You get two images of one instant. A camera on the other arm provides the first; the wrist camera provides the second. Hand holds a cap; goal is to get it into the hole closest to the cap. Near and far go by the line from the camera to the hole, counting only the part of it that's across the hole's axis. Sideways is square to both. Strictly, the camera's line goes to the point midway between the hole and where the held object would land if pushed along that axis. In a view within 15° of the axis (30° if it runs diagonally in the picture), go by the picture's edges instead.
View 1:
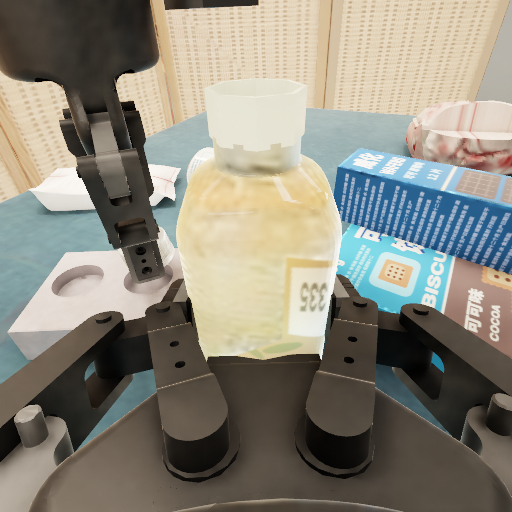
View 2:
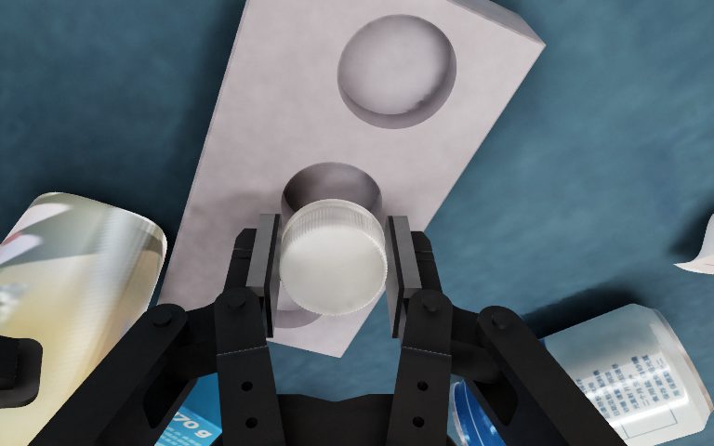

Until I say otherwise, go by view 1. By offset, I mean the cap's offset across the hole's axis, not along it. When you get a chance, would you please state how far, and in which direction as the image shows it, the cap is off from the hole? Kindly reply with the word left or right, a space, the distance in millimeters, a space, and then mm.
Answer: right 6 mm
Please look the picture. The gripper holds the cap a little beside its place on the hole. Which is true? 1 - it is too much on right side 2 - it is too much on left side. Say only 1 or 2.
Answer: 1
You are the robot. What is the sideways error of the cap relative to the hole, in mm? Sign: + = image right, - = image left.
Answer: +6 mm
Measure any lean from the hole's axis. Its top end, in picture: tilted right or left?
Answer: left
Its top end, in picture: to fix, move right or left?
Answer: right
